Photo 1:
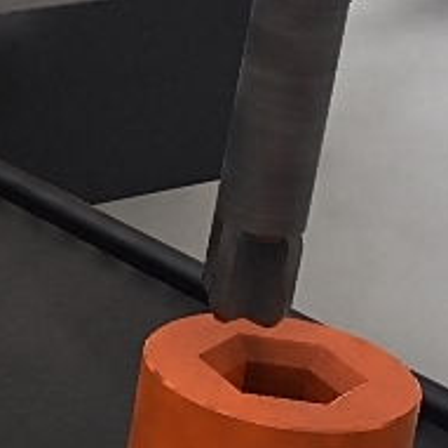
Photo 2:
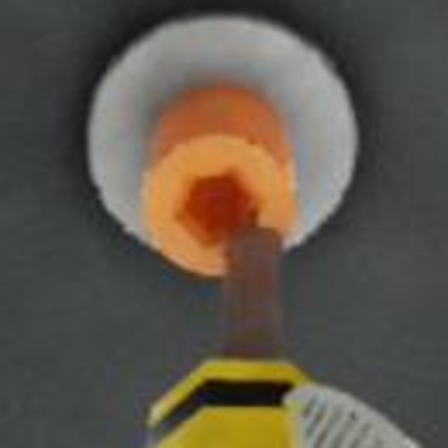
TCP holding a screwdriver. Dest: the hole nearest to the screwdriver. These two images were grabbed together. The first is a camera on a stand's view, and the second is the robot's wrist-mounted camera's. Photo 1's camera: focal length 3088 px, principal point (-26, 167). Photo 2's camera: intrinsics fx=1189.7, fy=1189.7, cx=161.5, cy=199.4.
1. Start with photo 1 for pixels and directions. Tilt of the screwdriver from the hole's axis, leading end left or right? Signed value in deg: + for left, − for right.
1

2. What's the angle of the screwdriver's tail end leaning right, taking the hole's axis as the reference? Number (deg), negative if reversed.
1

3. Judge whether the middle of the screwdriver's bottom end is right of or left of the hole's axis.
Left

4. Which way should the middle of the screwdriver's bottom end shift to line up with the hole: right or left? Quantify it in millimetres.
Right, 4.8 mm

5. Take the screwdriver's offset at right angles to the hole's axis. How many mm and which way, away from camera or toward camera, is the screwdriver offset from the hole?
4.2 mm toward the camera.

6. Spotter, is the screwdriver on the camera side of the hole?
Yes

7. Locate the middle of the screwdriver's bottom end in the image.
(242, 314)

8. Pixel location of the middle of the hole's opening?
(282, 368)

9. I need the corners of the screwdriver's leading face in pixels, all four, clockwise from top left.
(200, 295), (275, 305), (284, 334), (208, 324)

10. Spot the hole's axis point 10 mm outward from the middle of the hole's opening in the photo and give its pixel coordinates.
(299, 275)

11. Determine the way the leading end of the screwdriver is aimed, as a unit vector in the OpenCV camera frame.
[-0.15, 0.93, 0.33]

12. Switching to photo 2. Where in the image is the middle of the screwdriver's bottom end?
(252, 230)

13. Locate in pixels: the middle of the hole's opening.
(218, 207)

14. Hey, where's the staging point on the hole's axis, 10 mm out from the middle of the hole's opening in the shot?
(217, 230)

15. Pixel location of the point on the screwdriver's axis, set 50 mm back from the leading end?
(249, 379)

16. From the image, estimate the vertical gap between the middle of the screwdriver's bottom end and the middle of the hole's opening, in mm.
6.5 mm

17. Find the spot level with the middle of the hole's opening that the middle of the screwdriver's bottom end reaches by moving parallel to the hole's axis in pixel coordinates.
(252, 216)

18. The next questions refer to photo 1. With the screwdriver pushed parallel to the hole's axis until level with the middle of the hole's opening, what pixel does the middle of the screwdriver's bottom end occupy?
(231, 375)

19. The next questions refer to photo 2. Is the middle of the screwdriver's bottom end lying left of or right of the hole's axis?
Right

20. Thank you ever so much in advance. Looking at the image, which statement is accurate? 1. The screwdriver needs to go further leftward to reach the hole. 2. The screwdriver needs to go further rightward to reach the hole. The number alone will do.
1
